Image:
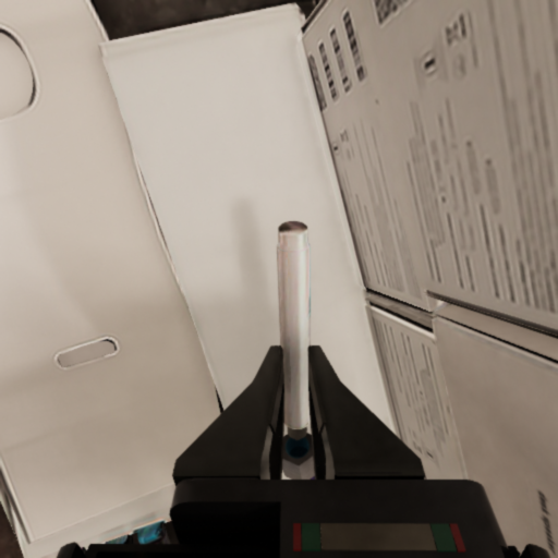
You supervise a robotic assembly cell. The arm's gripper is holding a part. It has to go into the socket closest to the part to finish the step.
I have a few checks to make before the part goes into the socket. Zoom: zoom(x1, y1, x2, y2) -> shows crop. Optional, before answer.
zoom(240, 370, 350, 480)
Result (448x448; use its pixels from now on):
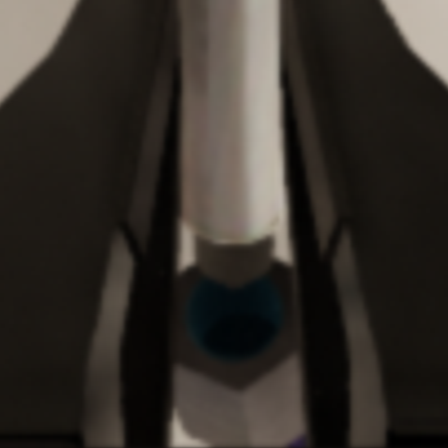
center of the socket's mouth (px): [234, 312]
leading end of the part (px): [234, 285]
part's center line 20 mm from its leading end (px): [232, 155]
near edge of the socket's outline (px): [242, 357]
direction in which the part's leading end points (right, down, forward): [0.04, 0.89, 0.45]
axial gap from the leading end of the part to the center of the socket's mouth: 0.6 mm
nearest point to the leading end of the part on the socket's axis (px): [234, 310]
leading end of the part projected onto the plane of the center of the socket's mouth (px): [235, 287]
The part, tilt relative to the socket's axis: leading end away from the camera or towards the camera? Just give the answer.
towards
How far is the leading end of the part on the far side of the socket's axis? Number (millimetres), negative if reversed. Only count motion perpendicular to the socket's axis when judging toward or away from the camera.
3.0
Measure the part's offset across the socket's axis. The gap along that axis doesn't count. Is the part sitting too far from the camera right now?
Yes
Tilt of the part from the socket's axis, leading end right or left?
left
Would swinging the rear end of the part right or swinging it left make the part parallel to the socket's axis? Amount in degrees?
6.7° left
